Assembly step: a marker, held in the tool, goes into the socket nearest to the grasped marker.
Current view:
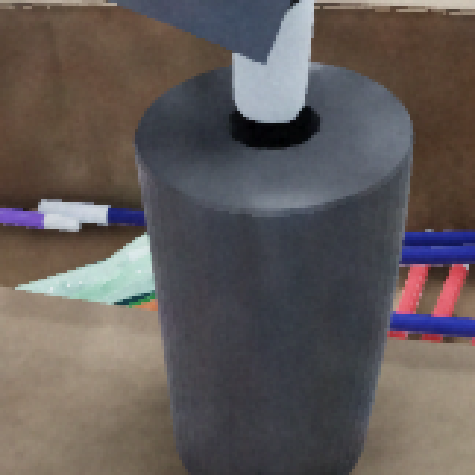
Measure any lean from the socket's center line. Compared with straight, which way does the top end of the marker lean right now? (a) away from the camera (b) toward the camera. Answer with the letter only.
a

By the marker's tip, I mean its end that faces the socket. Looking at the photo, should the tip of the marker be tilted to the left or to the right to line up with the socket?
To the right.

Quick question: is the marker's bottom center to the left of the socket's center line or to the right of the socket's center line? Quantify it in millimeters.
left, 1 mm

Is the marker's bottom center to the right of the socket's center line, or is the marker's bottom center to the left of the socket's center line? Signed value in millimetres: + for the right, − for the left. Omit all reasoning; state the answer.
-1

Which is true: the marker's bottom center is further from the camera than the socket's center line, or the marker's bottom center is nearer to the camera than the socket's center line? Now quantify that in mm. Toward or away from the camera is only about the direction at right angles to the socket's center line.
further, 1 mm
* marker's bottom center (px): (268, 112)
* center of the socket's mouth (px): (273, 122)
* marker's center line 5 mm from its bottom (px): (270, 72)
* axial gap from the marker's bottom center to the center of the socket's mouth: 1 mm
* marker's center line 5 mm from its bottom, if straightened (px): (266, 75)
